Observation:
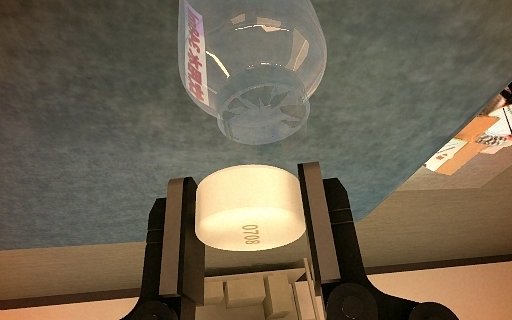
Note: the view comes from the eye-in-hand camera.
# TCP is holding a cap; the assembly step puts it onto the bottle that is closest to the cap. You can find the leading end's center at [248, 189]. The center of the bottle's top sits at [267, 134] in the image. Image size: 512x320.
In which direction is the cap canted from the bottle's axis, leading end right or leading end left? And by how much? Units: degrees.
right, 5°
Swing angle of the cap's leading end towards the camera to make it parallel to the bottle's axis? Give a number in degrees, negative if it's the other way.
-1
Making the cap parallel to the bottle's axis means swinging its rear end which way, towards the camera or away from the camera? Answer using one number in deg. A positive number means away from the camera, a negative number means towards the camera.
-1
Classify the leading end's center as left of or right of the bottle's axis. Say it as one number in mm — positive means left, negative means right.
+9.7
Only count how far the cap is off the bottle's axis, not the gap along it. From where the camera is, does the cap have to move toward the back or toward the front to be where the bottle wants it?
front
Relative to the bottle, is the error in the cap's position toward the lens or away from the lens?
Away from the lens
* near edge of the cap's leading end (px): [242, 163]
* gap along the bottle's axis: 16.3 mm
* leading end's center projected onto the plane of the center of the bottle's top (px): [243, 150]
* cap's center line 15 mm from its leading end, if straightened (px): [255, 229]
